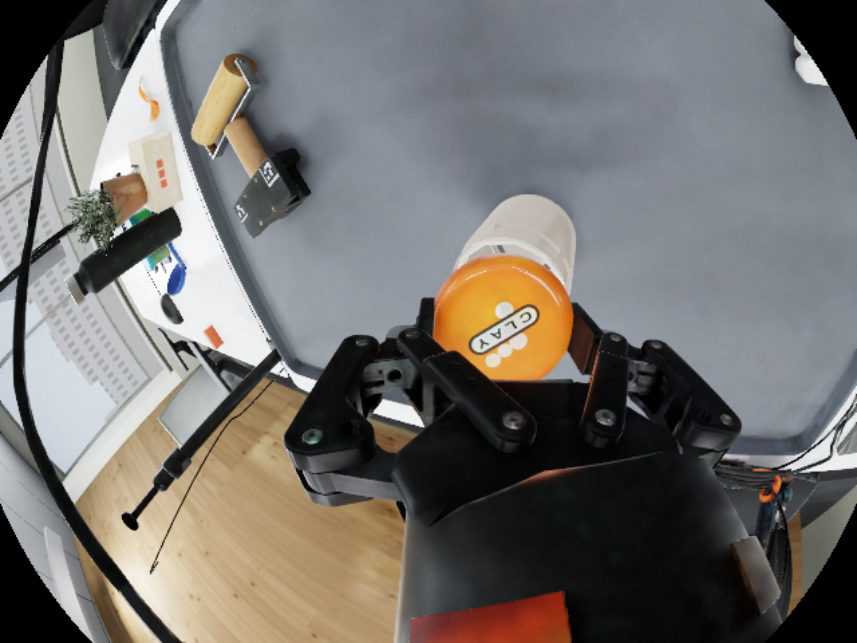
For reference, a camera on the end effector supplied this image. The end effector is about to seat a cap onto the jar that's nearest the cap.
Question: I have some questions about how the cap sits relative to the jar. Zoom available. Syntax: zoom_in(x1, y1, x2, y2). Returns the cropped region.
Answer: zoom_in(420, 180, 680, 440)
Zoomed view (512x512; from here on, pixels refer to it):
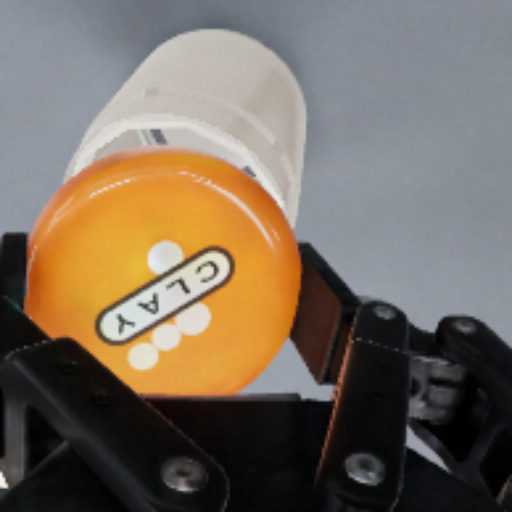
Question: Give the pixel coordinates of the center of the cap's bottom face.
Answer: (159, 279)
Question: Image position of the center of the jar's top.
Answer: (171, 225)
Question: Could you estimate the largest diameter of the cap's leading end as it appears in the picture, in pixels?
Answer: 269
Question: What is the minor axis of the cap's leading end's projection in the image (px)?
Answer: 248
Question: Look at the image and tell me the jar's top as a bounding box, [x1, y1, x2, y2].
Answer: [65, 119, 283, 314]
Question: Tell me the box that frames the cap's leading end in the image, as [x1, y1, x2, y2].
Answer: [22, 144, 287, 396]
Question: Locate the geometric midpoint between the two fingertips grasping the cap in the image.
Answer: (156, 255)
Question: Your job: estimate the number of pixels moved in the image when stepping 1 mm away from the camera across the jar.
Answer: 2.9
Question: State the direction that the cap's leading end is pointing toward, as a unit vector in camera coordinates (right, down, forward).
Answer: [0.04, -0.36, 0.93]
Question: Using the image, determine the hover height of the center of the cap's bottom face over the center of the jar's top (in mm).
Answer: 18.9
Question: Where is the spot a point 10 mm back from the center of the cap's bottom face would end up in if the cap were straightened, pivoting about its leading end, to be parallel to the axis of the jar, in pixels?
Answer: (149, 303)
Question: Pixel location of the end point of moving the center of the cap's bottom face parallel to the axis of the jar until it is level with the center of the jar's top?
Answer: (175, 241)
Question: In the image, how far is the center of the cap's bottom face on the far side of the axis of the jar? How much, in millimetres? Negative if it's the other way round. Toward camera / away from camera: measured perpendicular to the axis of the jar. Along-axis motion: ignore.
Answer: 4.5
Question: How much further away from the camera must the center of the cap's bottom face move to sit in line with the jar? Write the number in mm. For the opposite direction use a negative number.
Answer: -4.5
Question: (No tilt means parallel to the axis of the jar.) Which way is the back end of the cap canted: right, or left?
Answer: It's canted right.
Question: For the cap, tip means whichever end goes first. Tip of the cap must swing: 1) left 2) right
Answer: 2
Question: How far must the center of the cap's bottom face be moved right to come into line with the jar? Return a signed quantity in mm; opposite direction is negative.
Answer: -2.9
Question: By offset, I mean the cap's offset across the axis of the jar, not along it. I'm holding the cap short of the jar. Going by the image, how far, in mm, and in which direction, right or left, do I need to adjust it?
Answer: 2.9 mm, left
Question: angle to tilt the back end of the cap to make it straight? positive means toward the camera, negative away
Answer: -24.2°
